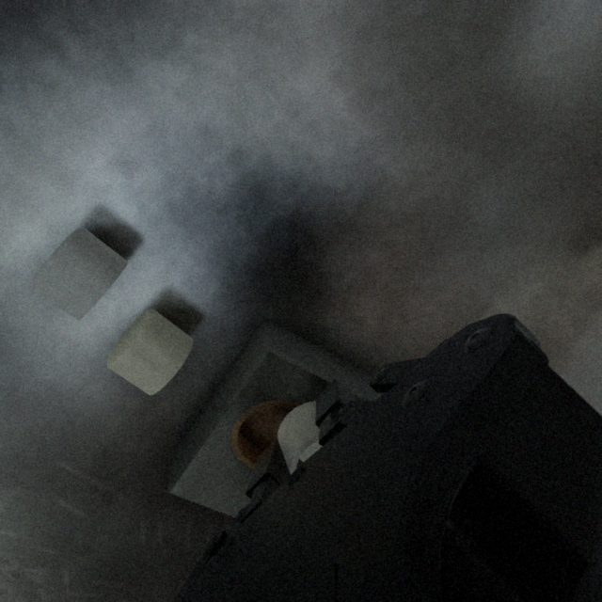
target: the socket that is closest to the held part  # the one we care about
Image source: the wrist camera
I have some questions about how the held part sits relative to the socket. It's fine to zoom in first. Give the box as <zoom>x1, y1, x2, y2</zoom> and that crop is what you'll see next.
<zoom>200, 270, 470, 540</zoom>
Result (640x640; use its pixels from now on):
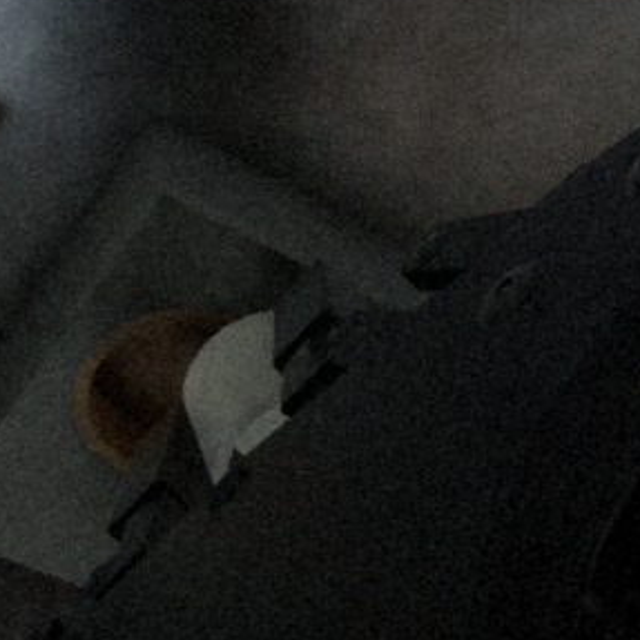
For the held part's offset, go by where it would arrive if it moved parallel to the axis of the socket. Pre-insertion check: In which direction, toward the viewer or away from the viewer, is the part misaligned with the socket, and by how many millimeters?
Toward the viewer, 3.1 mm
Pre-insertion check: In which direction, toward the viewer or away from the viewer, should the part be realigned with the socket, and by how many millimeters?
Away from the viewer, 3.1 mm
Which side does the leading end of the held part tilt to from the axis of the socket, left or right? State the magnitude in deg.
8 degrees left
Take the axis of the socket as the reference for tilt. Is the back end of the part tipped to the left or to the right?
right
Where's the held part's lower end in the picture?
(261, 376)
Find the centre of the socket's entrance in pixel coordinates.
(180, 396)
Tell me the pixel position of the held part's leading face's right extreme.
(339, 352)
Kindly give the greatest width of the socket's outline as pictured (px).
183
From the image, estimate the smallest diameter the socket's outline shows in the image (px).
146
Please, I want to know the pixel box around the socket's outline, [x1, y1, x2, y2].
[88, 320, 270, 468]
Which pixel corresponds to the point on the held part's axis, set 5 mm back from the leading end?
(274, 404)
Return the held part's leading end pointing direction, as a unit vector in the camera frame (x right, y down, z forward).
[-0.27, -0.36, 0.89]
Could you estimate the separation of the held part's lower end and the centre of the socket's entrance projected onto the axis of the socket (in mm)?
3.2
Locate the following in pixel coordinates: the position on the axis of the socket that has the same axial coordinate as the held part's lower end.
(183, 415)
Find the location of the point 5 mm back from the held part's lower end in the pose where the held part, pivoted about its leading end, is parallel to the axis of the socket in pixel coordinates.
(268, 405)
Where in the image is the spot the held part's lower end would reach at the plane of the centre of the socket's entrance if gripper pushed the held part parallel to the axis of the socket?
(257, 358)
